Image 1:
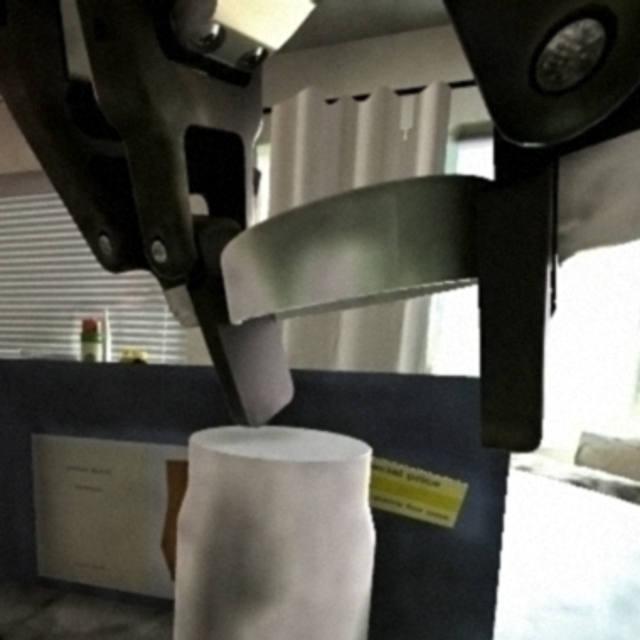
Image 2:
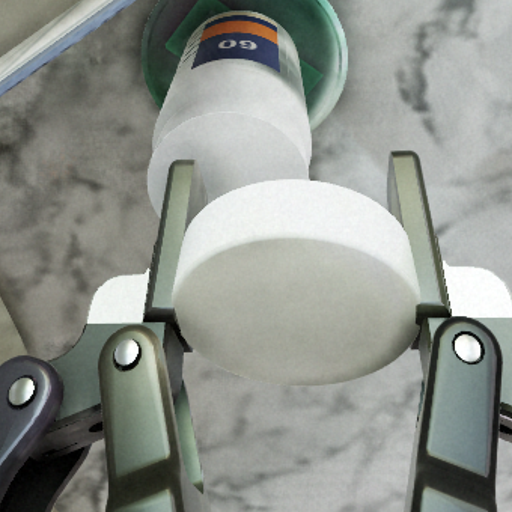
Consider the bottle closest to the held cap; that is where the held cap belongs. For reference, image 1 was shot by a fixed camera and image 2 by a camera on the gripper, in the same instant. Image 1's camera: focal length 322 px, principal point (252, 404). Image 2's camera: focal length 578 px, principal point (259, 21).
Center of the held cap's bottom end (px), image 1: (349, 305)
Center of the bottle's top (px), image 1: (278, 438)
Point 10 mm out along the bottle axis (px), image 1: (280, 398)
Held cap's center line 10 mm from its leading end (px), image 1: (345, 254)
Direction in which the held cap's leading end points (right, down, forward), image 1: [0.15, 0.97, 0.20]
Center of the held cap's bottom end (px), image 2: (295, 262)
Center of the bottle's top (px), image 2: (227, 185)
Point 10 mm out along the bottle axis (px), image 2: (225, 207)
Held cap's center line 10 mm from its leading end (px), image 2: (295, 304)
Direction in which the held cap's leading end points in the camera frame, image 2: [0.06, -0.50, 0.86]
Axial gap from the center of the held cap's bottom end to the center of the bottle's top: 30.5 mm
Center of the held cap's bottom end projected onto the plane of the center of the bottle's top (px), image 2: (289, 183)
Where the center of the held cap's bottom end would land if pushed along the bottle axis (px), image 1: (339, 451)

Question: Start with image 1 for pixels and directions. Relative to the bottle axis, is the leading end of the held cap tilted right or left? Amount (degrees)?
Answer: 9.8° right

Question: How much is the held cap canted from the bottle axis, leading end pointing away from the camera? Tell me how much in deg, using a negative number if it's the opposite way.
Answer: 9.3

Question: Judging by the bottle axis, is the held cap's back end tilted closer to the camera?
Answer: Yes

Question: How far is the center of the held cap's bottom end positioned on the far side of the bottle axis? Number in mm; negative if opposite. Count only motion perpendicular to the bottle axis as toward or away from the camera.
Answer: -8.9
